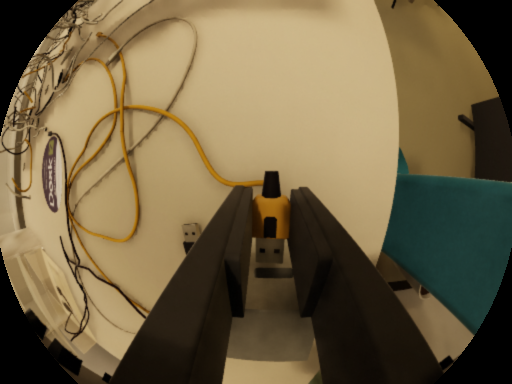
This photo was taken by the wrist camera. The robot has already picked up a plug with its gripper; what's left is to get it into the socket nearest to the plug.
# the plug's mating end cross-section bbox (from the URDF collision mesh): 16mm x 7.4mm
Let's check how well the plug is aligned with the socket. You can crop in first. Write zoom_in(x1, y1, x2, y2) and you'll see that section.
zoom_in(180, 140, 340, 300)
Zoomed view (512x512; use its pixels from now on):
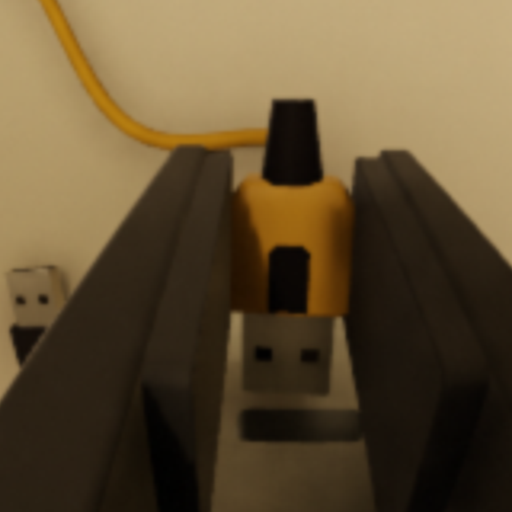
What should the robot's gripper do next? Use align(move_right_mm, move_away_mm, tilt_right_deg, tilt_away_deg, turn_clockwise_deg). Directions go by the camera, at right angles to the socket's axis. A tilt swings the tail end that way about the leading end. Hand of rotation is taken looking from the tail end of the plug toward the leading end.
align(2.0, -3.0, -2, 3, -2)
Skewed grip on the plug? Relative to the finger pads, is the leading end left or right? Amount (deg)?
right, 1°
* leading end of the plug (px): (286, 386)
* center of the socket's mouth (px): (300, 424)
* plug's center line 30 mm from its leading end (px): (292, 173)
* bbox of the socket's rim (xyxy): [232, 407, 367, 442]
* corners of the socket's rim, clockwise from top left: (239, 407), (361, 408), (367, 442), (232, 440)
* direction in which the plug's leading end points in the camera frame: [0.00, 0.99, 0.17]
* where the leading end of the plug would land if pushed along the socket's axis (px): (286, 414)
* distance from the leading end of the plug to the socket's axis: 3.6 mm
